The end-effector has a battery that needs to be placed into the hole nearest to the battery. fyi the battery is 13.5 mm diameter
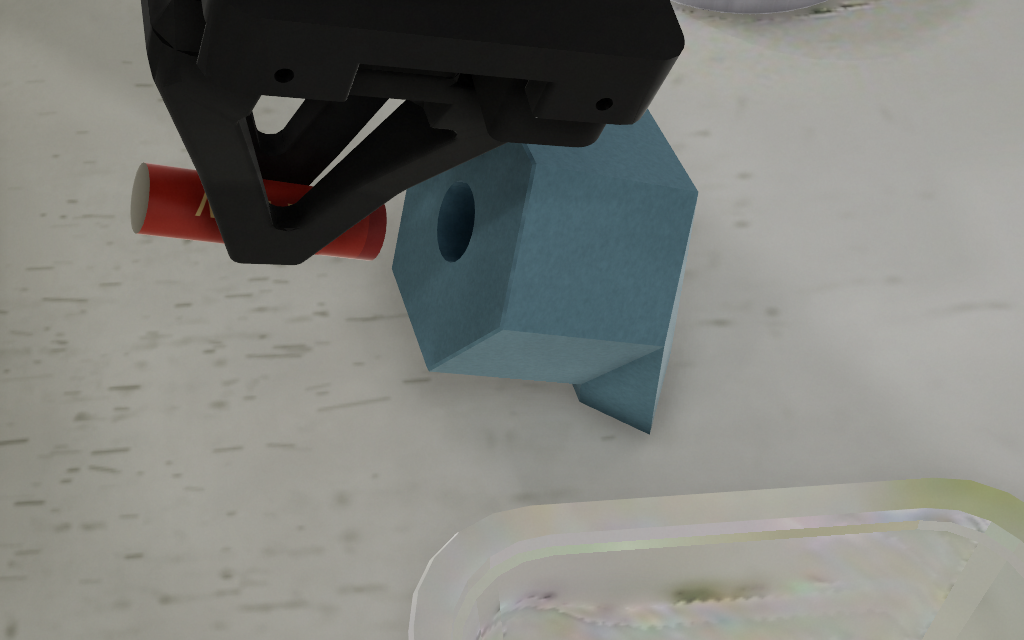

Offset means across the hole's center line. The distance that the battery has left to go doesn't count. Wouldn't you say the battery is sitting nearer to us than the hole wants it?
No

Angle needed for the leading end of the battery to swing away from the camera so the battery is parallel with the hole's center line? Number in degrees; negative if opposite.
0

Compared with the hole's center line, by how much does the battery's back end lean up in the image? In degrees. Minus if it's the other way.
0

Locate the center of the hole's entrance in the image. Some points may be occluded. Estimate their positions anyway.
(455, 221)

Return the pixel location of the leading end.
(378, 228)

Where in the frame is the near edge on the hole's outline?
(474, 223)

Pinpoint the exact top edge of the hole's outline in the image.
(461, 180)

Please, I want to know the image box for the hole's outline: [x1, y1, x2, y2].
[437, 180, 475, 262]

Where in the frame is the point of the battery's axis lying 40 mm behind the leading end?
(188, 204)

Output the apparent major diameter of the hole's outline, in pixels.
83 px

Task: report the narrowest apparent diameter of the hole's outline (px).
36 px

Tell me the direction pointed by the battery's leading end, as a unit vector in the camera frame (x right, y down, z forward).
[0.87, 0.09, 0.49]

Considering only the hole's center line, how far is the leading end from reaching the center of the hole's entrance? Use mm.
16.4 mm

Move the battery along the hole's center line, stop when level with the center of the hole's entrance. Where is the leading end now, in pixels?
(449, 238)

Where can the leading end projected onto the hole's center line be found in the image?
(384, 211)

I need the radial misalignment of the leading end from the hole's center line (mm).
4.3 mm
